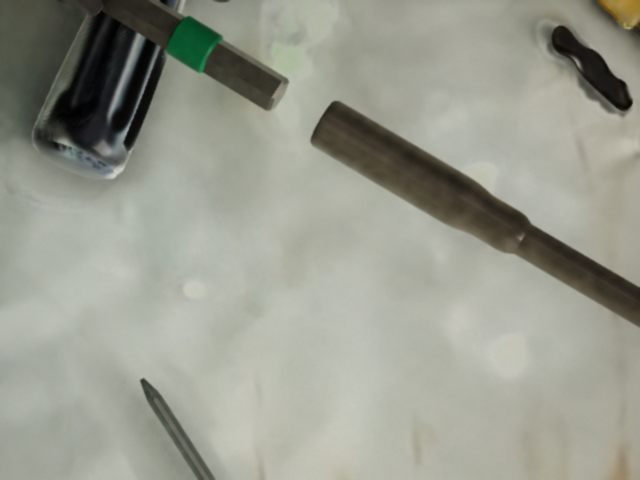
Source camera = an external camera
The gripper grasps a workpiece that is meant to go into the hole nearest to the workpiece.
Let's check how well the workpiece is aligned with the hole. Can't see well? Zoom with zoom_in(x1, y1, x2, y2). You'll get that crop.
zoom_in(140, 0, 390, 250)
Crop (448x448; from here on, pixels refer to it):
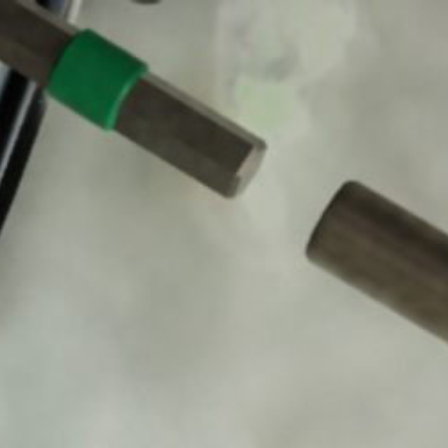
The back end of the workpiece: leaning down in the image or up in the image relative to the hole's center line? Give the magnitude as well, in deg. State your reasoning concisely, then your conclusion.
Leading end at [250, 172]
30 mm back along its center line: [56, 55]
If it were straight, that would be at [55, 58]
The difference has a component of 3.2 px up in the image
At about 7.69 px/mm, that's 3.2 / 7.69 = 0.4 mm
Its back end leans asin(0.4 / 30) = 1° that way, so its leading end points down in the image
=> Up, 1°
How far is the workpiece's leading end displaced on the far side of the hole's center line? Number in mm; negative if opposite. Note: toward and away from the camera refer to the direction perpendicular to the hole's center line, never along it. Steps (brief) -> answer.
Leading end at [250, 172], hole at [327, 218]
Gap along the axis ≈ 10.8 mm
Pushed straight in, it lands at [322, 214]
Its miss has a component of 6.8 px towards the camera
Scale that way ≈ 1.23 px/mm
Offset = 6.8 / 1.23 = 5.5 mm
=> -5.5
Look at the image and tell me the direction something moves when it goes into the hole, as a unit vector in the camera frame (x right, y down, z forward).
[0.85, 0.51, -0.13]
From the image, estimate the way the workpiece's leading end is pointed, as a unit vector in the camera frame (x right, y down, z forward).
[0.85, 0.52, -0.12]
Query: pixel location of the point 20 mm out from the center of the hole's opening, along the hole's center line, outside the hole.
[197, 142]
